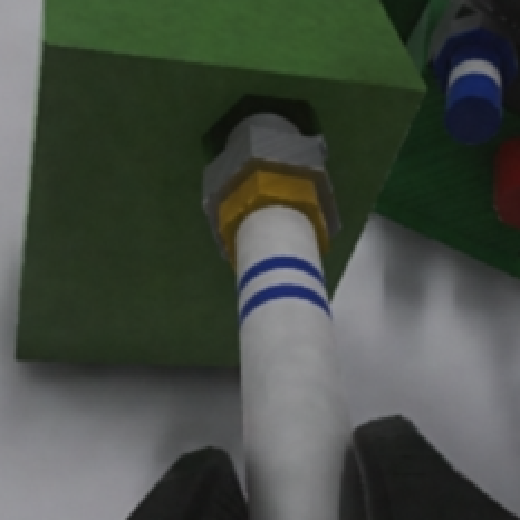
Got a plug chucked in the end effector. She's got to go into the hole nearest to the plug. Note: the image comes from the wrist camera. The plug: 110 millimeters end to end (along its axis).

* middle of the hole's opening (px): x=262, y=143
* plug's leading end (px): x=264, y=144
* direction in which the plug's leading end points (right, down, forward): [-0.02, -0.54, 0.84]
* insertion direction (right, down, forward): [-0.14, -0.68, 0.71]
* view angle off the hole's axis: 39°
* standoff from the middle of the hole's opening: 8.3 mm
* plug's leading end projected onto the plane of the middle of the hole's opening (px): x=257, y=120
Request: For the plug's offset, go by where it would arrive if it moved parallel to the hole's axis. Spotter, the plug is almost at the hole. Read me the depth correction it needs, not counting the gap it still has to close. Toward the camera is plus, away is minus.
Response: -6.5 mm
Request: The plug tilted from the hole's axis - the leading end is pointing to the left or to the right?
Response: right
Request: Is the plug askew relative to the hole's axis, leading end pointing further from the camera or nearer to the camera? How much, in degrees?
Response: further, 12°
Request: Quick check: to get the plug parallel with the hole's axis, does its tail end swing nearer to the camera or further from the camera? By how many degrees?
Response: further, 12°
